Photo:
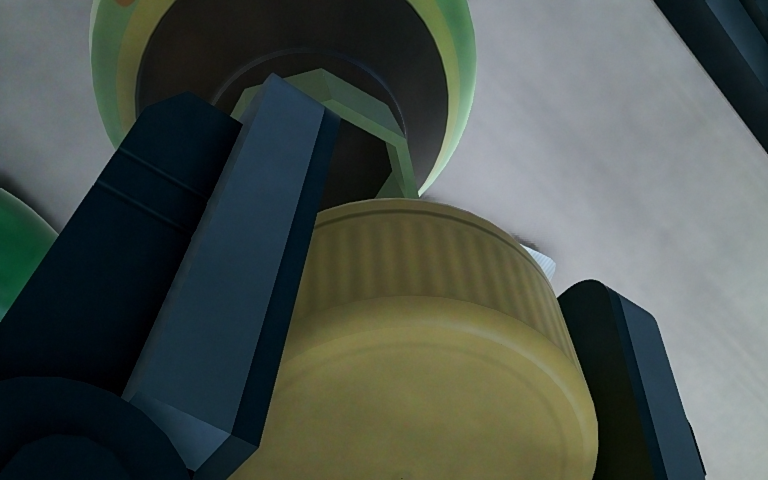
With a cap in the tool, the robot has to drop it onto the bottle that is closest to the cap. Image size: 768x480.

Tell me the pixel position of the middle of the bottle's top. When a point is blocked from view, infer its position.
(318, 204)
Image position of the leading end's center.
(388, 347)
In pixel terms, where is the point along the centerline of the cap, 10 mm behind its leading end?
(396, 420)
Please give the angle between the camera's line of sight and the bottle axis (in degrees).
26
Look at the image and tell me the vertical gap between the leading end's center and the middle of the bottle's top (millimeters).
27.2
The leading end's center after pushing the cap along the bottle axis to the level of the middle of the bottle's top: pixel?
(350, 218)
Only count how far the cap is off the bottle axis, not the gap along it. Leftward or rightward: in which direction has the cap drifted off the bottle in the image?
Rightward
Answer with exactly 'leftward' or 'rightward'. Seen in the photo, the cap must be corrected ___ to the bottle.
leftward
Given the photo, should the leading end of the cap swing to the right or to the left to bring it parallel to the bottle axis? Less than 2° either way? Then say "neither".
Left
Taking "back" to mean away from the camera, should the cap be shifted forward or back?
forward
